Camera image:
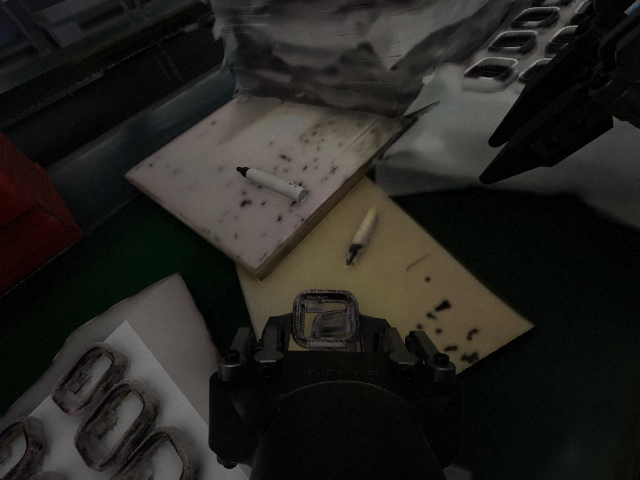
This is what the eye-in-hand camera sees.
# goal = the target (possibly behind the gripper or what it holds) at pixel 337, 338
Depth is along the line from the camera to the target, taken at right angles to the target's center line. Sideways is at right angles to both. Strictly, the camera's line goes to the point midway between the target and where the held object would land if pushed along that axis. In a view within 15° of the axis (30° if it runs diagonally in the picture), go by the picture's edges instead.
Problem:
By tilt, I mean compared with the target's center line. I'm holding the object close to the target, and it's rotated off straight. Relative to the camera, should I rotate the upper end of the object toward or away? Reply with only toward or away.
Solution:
away
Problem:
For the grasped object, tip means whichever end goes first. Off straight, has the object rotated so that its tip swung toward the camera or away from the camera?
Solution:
Away from the camera
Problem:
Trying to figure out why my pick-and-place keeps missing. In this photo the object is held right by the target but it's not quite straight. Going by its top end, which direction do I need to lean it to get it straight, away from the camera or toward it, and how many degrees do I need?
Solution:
Away from the camera, 8°
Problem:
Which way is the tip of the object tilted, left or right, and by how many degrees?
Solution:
Left, 14 degrees
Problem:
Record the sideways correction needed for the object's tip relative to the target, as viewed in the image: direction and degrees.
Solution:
Right, 14°
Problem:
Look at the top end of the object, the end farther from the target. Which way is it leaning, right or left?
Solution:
Right
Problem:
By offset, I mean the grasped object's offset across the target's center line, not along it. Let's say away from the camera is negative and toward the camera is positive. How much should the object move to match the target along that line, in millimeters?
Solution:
+11.5 mm
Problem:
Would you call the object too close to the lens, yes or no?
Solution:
No
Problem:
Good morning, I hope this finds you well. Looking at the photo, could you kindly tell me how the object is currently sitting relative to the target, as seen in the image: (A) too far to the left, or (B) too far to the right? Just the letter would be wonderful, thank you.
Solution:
A
